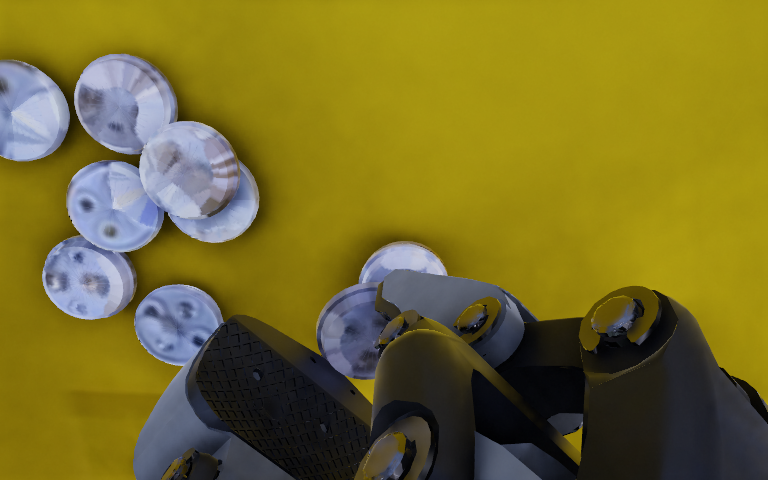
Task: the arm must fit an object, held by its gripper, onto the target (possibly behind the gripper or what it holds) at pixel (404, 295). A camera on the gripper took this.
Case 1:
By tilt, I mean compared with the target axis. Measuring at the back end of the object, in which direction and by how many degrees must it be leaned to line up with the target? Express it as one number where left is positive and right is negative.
+11°

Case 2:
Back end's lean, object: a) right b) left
a

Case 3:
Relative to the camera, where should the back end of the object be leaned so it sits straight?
Toward the camera

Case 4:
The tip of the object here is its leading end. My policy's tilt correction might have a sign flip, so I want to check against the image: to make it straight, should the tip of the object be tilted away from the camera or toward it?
The tip should be tilted away from the camera.

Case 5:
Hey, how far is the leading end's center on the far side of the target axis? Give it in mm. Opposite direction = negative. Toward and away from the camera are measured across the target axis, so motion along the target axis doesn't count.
0.8

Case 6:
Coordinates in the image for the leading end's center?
(368, 325)

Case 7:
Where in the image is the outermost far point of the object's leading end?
(367, 367)

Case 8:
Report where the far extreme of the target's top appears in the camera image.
(404, 332)

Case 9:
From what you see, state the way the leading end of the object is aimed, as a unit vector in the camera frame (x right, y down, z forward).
[-0.19, -0.44, 0.88]

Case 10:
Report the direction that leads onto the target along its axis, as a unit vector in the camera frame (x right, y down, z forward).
[0.00, -0.32, 0.95]

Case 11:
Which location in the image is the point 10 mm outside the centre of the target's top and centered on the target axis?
(405, 311)

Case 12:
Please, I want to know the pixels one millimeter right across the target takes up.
3.6

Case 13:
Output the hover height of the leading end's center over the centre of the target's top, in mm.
16.2

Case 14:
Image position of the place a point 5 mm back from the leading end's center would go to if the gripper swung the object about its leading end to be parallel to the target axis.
(367, 335)

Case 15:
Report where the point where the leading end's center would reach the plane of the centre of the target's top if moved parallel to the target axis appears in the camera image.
(370, 298)
